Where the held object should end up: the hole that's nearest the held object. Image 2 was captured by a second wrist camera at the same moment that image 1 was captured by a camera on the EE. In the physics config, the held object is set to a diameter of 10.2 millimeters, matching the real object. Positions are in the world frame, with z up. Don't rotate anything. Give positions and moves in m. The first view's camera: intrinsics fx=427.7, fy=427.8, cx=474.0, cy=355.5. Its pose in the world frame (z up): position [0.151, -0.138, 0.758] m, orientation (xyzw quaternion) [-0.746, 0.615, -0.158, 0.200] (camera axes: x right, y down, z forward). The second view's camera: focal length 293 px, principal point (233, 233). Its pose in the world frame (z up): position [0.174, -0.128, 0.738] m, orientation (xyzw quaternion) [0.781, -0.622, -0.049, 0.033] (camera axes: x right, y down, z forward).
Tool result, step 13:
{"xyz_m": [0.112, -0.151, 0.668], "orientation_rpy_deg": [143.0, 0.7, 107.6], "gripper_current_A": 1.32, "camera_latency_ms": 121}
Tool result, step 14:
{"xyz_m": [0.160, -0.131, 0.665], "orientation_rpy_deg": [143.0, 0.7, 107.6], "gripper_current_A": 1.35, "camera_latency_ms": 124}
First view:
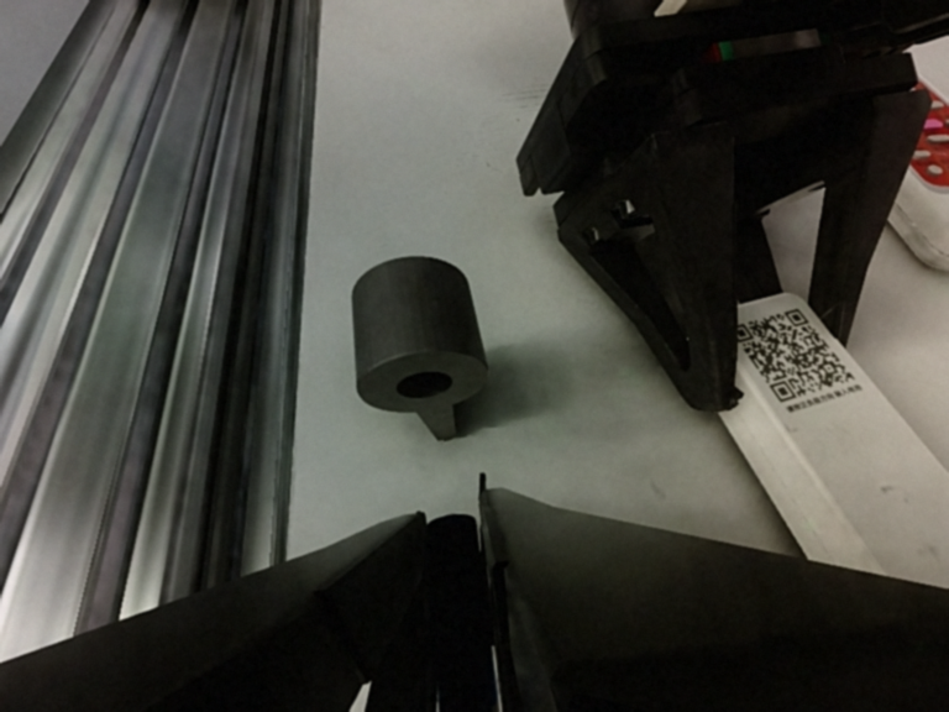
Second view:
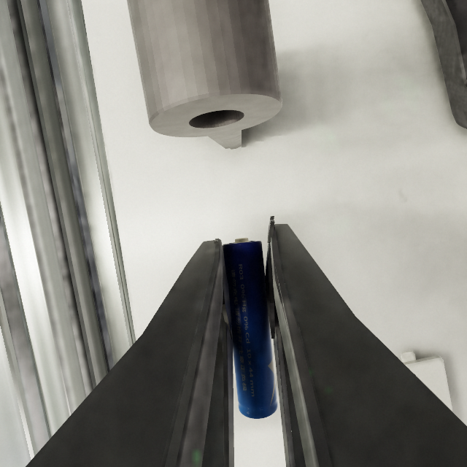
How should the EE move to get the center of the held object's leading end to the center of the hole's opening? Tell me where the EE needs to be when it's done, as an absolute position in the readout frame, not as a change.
[0.186, -0.119, 0.669]
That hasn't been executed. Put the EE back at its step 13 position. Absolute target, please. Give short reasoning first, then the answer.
Now at [0.160, -0.131, 0.665]
Move by [-0.048, -0.020, 0.003]
x: 0.160 - 0.048 = 0.112
y: -0.131 - 0.020 = -0.151
z: 0.665 + 0.003 = 0.668
=> [0.112, -0.151, 0.668]
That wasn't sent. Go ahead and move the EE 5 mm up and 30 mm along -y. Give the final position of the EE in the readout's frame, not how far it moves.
[0.160, -0.161, 0.670]
